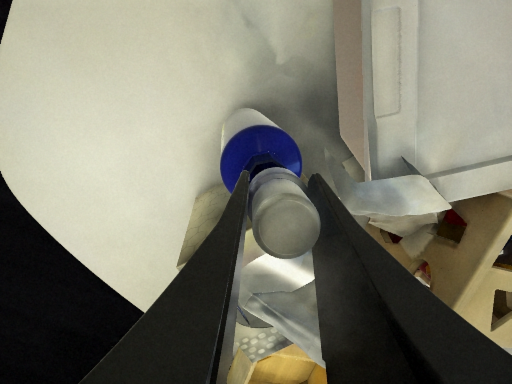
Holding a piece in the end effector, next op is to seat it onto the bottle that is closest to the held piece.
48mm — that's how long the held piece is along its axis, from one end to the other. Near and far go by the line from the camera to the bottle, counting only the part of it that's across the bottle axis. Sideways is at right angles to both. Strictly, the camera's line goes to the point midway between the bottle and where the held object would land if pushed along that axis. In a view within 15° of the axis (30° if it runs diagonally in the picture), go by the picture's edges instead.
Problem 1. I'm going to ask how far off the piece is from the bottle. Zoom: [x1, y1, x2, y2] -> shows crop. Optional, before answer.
[210, 140, 390, 320]
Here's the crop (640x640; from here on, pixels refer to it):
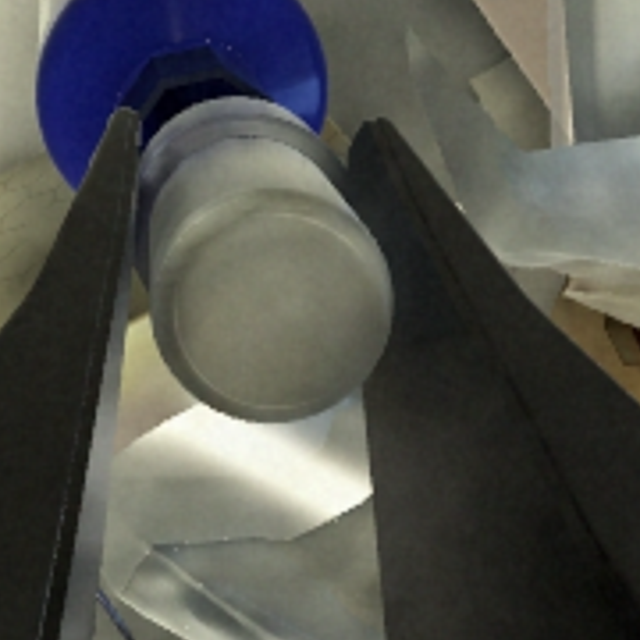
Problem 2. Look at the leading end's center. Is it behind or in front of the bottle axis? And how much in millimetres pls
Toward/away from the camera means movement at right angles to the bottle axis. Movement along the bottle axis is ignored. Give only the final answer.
behind, 5.3 mm
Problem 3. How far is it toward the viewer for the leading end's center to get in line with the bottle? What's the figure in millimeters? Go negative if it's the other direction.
5.3
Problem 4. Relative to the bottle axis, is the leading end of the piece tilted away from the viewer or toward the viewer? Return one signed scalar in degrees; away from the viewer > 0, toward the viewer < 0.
11
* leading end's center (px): [234, 200]
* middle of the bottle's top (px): [204, 145]
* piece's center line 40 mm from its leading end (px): [269, 289]
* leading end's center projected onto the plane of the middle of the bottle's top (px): [222, 174]
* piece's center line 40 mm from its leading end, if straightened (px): [303, 348]
